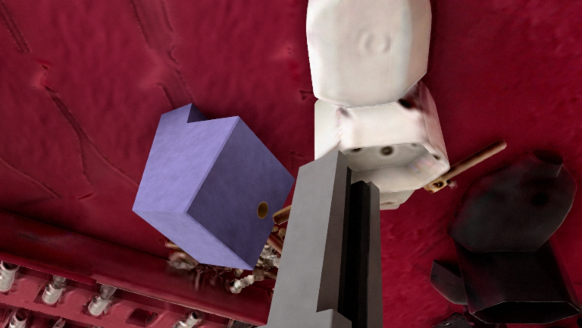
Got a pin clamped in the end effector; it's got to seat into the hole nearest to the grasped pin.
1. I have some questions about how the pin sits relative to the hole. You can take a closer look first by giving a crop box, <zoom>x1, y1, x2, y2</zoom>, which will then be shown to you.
<zoom>210, 170, 310, 270</zoom>
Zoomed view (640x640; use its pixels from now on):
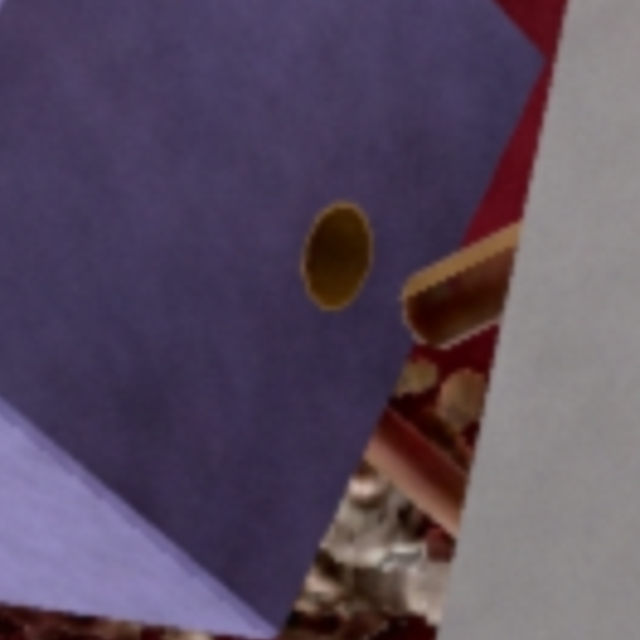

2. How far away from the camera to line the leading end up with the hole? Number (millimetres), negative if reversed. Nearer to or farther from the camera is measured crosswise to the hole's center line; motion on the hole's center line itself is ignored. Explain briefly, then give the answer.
Leading end at [413, 318], hole at [338, 256]
Gap along the axis ≈ 6.9 mm
Pushed straight in, it lands at [304, 313]
Its miss has a component of 30.7 px towards the camera
Scale that way ≈ 14.99 px/mm
Offset = 30.7 / 14.99 = 2.0 mm
So: 2.0

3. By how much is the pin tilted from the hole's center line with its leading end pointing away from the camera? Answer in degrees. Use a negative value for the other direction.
-13

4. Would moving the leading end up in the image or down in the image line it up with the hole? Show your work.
Leading end at [413, 318], hole at [338, 256]
Gap along the axis ≈ 6.9 mm
Pushed straight in, it lands at [304, 313]
Its miss has a component of 58.3 px down in the image
Scale that way ≈ 21.51 px/mm
Offset = 58.3 / 21.51 = 2.7 mm
So: Up

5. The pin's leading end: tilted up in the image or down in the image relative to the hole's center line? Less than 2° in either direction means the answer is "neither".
Down

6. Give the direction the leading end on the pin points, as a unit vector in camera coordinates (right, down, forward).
[-0.82, 0.42, 0.38]

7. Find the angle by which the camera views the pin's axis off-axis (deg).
63°
